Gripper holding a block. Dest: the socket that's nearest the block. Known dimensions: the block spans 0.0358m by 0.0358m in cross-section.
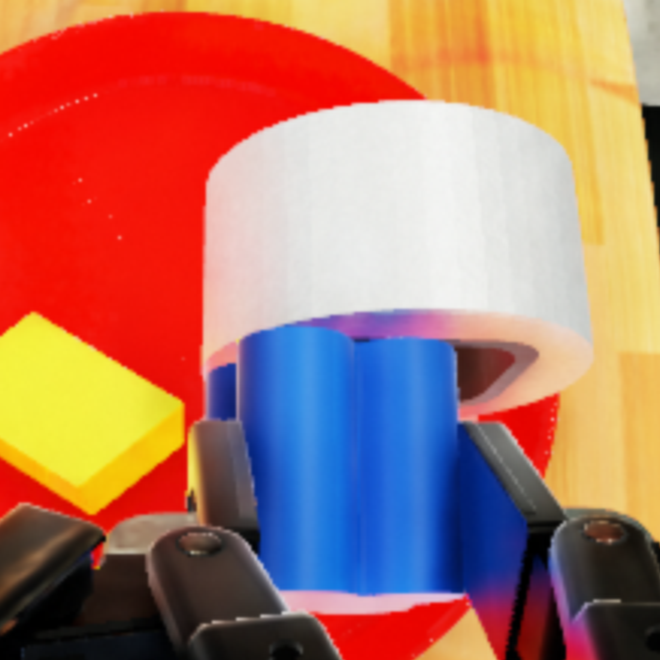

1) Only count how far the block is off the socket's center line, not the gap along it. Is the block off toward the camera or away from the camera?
toward the camera
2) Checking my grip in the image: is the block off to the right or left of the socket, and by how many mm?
Left, 12.3 mm
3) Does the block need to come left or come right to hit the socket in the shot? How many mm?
Right, 12.3 mm
